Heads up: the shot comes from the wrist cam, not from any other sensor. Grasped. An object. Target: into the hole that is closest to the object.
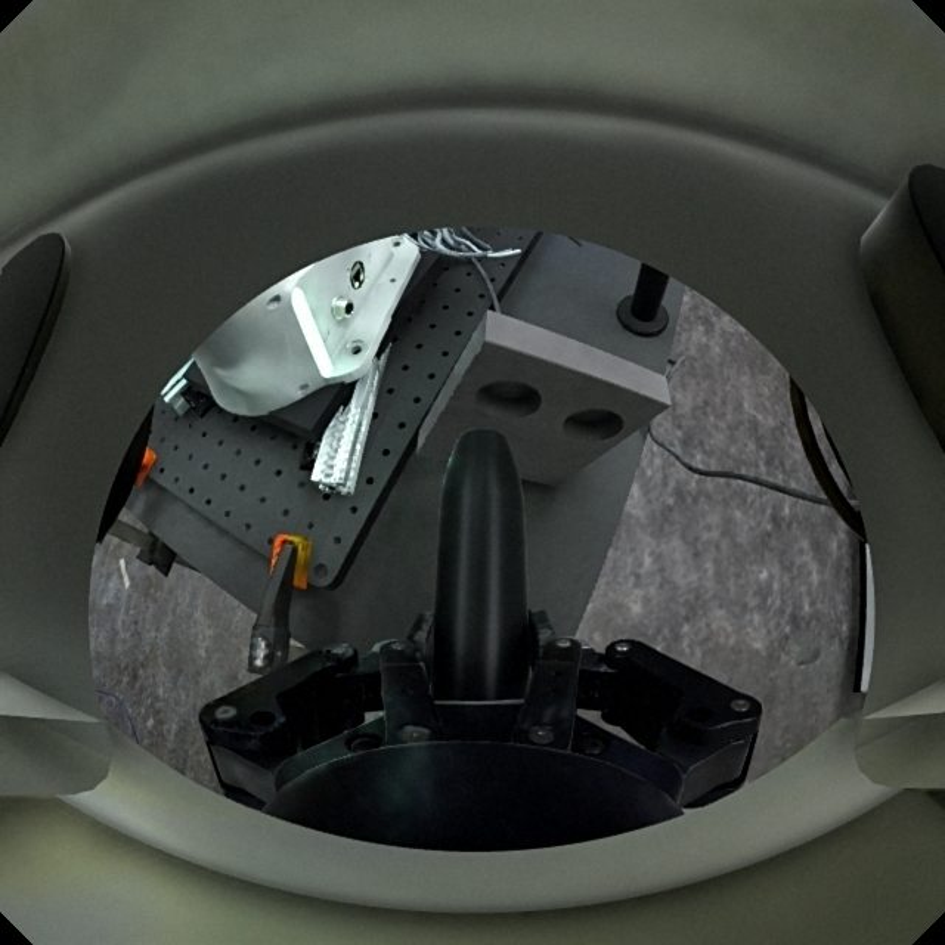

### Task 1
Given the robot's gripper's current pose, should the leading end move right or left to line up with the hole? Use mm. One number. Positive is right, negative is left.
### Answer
11.9
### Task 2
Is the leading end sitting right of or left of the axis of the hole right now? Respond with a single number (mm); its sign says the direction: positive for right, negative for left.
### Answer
-11.9
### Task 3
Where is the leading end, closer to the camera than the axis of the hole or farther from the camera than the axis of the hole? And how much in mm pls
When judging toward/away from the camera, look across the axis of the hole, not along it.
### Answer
0.6 mm closer
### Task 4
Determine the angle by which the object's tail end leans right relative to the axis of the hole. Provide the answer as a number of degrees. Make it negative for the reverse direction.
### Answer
3
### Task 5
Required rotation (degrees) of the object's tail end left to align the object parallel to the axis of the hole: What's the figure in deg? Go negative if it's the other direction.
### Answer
3
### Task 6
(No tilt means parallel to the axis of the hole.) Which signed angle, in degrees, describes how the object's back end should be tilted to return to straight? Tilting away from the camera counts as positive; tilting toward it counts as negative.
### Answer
+4°
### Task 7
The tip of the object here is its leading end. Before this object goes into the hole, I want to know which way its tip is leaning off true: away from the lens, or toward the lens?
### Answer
Away from the lens
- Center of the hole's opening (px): (507, 400)
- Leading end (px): (482, 441)
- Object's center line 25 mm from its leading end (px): (482, 485)
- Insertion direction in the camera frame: [0.07, -0.90, 0.42]
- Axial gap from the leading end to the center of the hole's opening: 25.3 mm
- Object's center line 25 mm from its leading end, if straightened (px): (478, 487)
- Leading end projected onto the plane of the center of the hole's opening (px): (485, 398)
